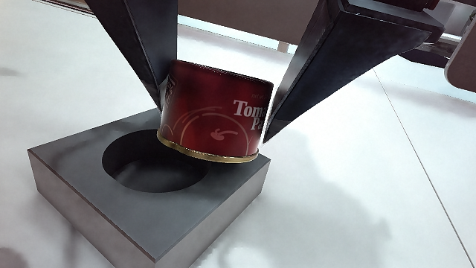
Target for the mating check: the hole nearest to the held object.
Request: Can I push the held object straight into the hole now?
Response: Not yet. Tilt the held object's tail end 5° left and 16° towards the camera, pivoting on its lower end. Shift the held object 24.7 mm left and 1.9 mm towards the camera. Then push it straight in.
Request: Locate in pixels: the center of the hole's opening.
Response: (159, 155)
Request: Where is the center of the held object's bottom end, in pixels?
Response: (208, 143)
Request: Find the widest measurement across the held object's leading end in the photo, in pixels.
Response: 103 px
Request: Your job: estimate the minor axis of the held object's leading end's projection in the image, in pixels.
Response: 30 px
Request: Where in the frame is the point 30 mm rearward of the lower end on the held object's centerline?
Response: (220, 88)
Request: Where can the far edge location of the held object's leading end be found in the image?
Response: (205, 129)
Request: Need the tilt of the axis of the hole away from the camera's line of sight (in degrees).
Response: 53°
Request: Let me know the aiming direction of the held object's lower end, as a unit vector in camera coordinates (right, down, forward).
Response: [-0.23, 0.95, 0.24]
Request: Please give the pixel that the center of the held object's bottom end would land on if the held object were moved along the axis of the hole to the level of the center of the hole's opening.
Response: (206, 157)
